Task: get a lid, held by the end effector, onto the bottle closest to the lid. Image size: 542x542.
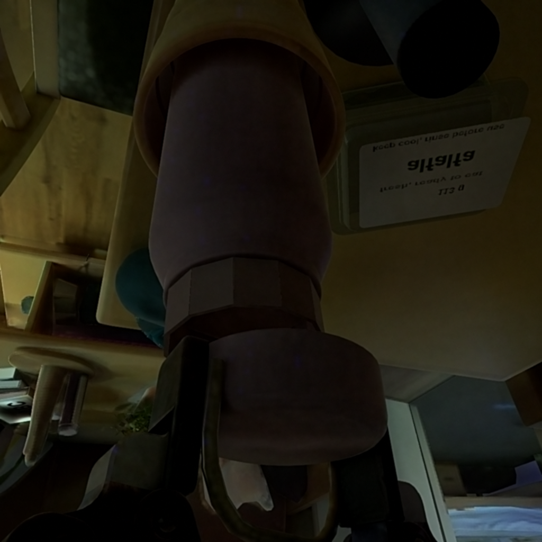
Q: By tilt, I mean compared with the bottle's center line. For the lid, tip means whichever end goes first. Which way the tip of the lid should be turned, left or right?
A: It should be turned to the left.
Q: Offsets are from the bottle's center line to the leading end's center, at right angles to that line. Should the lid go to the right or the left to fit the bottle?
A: It should go to the left.
